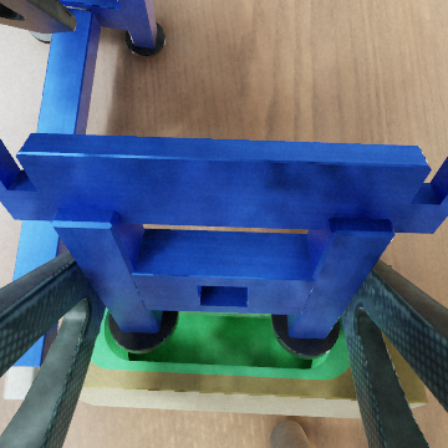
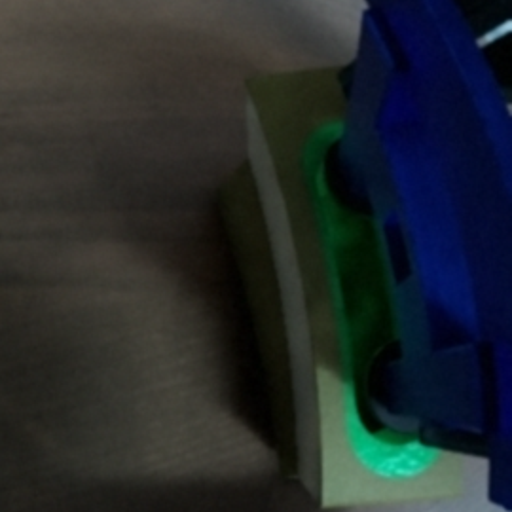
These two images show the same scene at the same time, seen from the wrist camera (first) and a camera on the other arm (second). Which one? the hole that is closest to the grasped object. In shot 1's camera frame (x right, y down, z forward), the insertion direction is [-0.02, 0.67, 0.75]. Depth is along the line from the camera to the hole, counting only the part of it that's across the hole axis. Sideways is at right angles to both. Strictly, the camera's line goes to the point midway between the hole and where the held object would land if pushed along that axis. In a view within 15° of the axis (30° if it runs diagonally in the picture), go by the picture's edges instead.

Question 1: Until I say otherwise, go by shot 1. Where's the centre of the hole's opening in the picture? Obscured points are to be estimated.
(219, 321)
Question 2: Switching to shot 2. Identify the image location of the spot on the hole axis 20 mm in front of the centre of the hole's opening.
(406, 273)
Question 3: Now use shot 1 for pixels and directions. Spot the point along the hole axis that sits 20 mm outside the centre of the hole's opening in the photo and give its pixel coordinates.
(218, 301)
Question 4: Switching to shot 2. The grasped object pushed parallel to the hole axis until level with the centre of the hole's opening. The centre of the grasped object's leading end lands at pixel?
(383, 282)
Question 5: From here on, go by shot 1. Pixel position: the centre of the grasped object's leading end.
(224, 319)
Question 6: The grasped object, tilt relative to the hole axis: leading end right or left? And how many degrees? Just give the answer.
0 deg
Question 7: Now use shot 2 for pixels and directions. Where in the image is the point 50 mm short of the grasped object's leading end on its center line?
(446, 221)
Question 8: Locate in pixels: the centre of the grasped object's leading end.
(387, 279)
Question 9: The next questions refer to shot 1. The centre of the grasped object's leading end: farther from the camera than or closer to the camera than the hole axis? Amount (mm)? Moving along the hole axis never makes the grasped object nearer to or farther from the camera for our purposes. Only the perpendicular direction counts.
closer, 0.3 mm
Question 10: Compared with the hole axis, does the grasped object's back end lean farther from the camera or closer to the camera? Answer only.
farther
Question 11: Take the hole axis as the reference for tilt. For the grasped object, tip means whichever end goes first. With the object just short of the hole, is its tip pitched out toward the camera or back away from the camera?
Out toward the camera
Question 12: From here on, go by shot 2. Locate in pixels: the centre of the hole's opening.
(384, 289)
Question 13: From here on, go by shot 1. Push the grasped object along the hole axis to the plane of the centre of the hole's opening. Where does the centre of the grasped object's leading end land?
(224, 322)
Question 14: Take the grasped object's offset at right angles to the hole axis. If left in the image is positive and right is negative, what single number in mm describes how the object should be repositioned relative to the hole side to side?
+1.8 mm
